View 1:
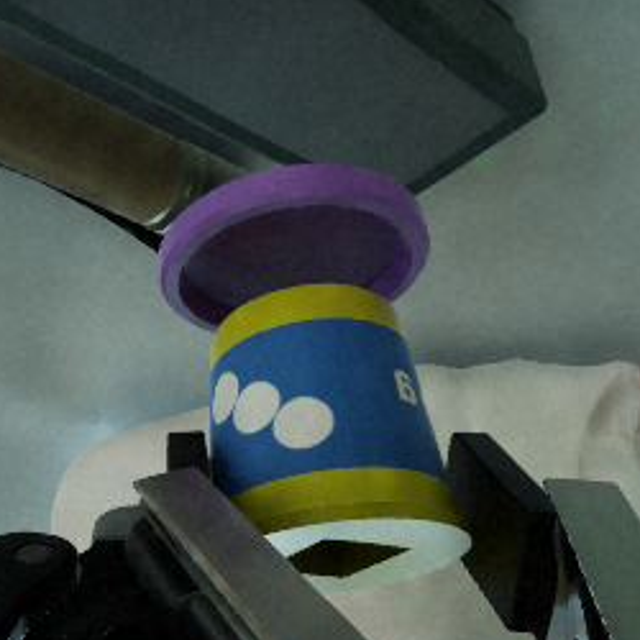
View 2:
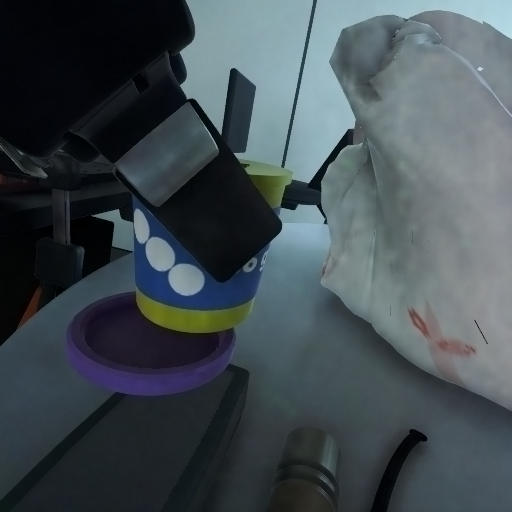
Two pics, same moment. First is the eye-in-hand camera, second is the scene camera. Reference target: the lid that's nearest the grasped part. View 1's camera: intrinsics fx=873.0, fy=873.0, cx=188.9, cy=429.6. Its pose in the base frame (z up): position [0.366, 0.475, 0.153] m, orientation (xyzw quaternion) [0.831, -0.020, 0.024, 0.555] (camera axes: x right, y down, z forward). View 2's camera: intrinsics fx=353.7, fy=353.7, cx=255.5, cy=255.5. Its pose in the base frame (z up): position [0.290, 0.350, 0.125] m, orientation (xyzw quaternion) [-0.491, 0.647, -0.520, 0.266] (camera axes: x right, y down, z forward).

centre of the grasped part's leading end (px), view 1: [303, 334]
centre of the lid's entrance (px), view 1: [293, 276]
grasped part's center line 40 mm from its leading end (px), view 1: [329, 522]
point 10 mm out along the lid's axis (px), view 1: [298, 322]
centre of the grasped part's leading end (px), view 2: [195, 303]
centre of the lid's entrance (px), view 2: [156, 324]
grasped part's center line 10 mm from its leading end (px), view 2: [197, 276]
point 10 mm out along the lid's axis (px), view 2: [158, 296]
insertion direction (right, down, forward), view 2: [-0.17, 0.93, 0.32]
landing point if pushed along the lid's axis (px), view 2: [193, 318]
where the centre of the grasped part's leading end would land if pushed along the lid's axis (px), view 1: [300, 310]
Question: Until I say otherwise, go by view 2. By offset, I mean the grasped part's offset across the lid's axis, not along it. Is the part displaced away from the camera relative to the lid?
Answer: Yes
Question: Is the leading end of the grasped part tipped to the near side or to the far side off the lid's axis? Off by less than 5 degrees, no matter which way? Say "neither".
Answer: neither
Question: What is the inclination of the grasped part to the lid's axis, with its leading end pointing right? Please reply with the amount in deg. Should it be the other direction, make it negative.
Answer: 2
